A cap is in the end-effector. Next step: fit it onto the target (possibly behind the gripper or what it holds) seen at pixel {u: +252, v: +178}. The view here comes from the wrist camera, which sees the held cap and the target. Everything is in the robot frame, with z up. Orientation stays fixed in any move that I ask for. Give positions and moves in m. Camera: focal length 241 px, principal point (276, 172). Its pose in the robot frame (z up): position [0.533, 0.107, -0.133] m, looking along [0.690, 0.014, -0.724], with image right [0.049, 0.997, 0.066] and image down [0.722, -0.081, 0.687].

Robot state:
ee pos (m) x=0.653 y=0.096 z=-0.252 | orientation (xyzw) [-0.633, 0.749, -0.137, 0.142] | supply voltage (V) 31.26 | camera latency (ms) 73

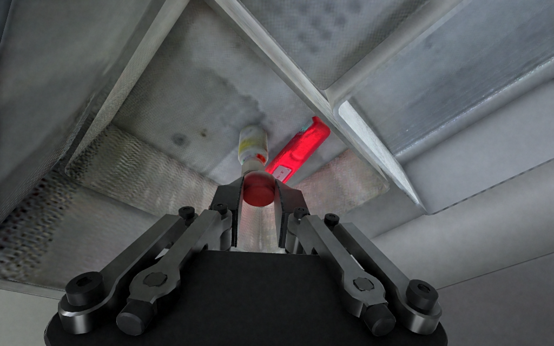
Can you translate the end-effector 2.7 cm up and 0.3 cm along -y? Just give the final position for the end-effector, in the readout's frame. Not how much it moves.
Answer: x=0.653 y=0.093 z=-0.225
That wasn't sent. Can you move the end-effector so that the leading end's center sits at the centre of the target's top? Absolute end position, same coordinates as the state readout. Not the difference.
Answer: x=0.656 y=0.091 z=-0.259
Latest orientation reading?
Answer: [-0.633, 0.749, -0.137, 0.142]
